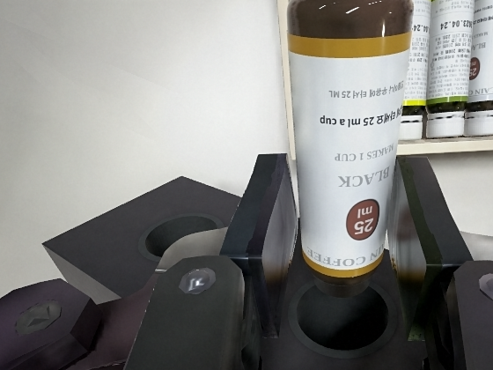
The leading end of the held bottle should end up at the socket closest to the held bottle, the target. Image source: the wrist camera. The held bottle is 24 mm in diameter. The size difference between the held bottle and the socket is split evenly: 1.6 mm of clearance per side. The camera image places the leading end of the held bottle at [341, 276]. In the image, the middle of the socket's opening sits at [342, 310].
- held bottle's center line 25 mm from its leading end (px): [343, 210]
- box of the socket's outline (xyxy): [296, 279, 388, 350]
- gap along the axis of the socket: 3 mm
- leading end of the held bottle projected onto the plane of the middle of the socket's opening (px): [341, 282]
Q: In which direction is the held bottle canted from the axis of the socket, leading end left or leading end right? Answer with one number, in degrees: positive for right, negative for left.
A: 1
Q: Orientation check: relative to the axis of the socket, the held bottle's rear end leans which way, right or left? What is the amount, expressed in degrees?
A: 1 degree left
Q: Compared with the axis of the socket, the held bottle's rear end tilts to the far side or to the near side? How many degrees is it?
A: 1 degree to the near side
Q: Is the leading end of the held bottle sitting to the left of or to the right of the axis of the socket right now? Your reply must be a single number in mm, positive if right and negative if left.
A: -1
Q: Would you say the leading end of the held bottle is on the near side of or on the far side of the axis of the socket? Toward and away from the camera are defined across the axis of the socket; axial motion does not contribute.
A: far side
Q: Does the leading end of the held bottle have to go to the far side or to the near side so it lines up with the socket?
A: near side
